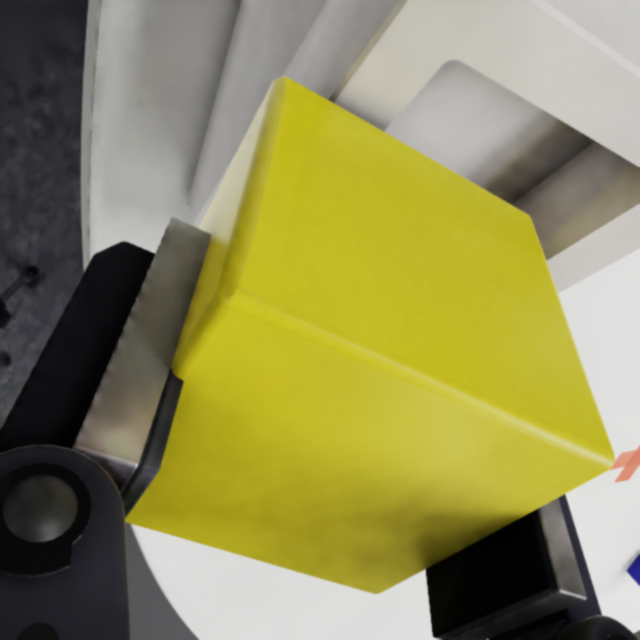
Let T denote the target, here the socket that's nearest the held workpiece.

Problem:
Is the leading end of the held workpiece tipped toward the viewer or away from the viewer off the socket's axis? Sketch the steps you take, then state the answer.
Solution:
If it were straight, the held workpiece would be seen about 54° from end-on
It's seen about 38° from end-on
Its back end leans 54 - 38 = 16° toward the viewer, so its leading end points away from the viewer
=> Away

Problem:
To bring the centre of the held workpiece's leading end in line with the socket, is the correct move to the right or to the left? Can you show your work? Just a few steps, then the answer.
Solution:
Leading end at [337, 253], socket at [463, 215]
Gap along the axis ≈ 9.5 mm
Pushed straight in, it lands at [337, 214]
Its miss has a component of 125.3 px to the left
Scale that way ≈ 5.2 px/mm
Offset = 125.3 / 5.2 = 24.1 mm
=> Right

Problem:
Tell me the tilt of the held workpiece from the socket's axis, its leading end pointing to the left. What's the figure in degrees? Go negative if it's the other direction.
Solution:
2

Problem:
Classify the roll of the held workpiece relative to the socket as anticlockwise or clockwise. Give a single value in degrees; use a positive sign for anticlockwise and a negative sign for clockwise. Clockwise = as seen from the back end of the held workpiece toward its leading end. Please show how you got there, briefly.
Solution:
Across its leading end, its midline runs from [214, 195] to [443, 304]
Matched to the socket, that would run from [214, 193] to [442, 305]
So it's rolled about 1° anticlockwise
=> 1

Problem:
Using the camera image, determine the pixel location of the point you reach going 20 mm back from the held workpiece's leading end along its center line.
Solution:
[334, 330]

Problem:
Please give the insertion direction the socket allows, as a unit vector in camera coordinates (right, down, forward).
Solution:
[0.03, -0.87, 0.49]

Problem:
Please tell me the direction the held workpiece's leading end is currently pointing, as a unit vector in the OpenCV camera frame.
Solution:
[0.04, -0.71, 0.71]

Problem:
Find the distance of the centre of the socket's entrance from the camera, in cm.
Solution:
11.6 cm

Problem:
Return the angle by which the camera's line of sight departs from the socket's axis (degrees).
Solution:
51°

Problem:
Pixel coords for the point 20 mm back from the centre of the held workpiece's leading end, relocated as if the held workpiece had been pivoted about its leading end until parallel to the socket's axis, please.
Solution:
[335, 349]

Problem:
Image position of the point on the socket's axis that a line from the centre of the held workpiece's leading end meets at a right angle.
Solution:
[468, 255]
